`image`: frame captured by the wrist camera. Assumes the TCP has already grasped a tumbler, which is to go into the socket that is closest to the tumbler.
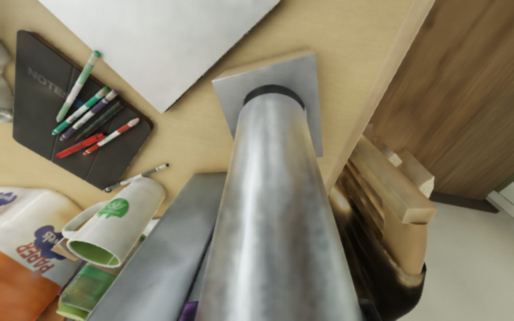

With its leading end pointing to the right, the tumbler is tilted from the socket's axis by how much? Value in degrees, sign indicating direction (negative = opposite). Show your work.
Leading end at (271, 123)
50 mm back along its center line: (272, 155)
If it were straight, that would be at (267, 147)
The difference has a component of 6.2 px to the right
At about 1.09 px/mm, that's 6.2 / 1.09 = 5.7 mm
Its back end leans asin(5.7 / 50) = 7° that way, so its leading end points to the left
Answer: -7
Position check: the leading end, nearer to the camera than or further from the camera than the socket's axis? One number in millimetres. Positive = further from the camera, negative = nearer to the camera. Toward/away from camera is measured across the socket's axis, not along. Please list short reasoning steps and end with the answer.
Leading end at (271, 123), socket at (271, 120)
Gap along the axis ≈ 10.3 mm
Pushed straight in, it lands at (272, 120)
Its miss has a component of 0.4 px nearer to the camera
Scale that way ≈ 0.8 px/mm
Offset = 0.4 / 0.8 = 0.5 mm
Answer: -0.5
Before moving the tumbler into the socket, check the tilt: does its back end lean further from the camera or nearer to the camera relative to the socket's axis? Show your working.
If it were straight, the tumbler would be seen about 25° from end-on
It's seen about 36° from end-on
Its back end leans 36 - 25 = 11° further from the camera, so its leading end points nearer to the camera
Answer: Further
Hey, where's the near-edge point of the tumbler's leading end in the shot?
(277, 92)
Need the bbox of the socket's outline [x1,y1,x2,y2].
[237, 84, 306, 149]
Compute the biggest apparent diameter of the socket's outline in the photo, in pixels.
69 px
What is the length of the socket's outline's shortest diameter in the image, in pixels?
64 px
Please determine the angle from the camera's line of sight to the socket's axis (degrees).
24°
